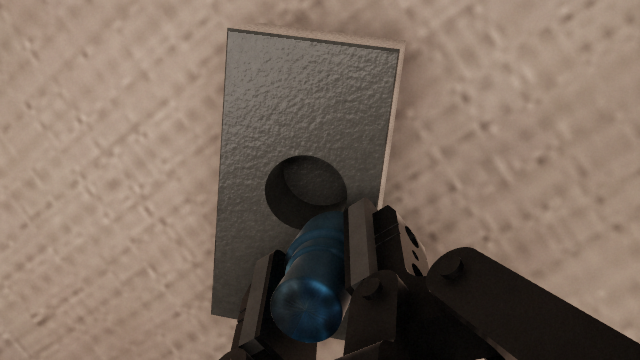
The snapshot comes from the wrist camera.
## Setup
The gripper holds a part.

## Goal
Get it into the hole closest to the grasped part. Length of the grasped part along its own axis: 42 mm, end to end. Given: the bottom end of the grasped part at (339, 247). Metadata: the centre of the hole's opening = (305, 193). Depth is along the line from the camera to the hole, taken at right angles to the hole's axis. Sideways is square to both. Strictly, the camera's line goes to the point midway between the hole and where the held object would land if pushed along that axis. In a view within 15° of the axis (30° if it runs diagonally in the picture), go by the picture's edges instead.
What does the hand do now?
Shift the part 16.8 mm left and 5.9 mm to the near side. Then push it straight in.

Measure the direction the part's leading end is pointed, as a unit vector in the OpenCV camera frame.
[0.19, -0.26, 0.95]

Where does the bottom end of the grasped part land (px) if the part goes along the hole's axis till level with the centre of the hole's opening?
(344, 233)

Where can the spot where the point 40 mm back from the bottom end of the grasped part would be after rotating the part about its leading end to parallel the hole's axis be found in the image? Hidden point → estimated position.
(313, 312)
